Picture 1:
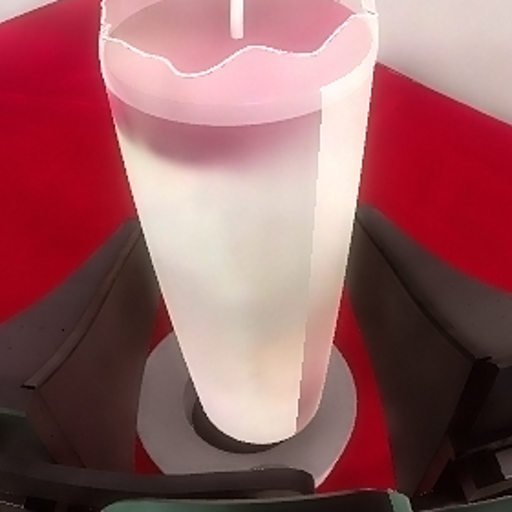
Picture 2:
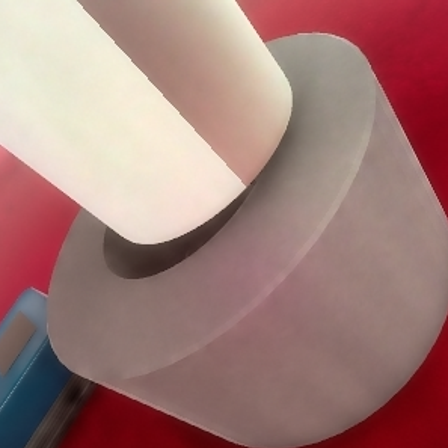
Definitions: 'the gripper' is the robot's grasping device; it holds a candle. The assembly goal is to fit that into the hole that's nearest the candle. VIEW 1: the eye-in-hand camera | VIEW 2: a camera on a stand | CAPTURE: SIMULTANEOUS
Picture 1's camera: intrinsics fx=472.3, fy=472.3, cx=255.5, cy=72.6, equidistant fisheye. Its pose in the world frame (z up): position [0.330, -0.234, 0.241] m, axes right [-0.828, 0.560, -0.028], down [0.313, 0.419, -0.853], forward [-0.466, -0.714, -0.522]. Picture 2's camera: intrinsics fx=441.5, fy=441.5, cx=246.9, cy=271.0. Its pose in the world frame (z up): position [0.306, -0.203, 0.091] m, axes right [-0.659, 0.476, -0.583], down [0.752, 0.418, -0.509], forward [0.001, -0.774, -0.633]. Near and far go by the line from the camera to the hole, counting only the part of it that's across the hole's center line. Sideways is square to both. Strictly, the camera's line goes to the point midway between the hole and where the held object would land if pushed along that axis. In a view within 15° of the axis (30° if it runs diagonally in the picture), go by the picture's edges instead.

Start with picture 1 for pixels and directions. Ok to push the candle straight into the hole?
No. Move the candle 6.9 mm left and 2.5 mm towards the camera. Then guide it straight in.
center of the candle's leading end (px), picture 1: (260, 390)
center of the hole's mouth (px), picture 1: (244, 398)
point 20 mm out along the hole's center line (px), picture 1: (241, 381)
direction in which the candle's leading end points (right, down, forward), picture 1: [0.03, 0.87, 0.50]
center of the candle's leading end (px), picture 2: (200, 157)
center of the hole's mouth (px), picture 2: (179, 183)
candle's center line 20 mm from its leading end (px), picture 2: (133, 86)
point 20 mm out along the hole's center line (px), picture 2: (109, 117)
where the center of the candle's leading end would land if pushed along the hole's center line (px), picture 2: (203, 159)
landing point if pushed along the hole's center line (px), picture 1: (260, 391)
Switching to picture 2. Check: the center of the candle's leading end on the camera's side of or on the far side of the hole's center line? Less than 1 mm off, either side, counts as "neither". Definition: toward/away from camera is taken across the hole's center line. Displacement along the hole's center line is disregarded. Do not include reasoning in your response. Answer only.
neither
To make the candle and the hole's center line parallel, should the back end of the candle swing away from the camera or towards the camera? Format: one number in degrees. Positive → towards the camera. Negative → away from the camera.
1.4
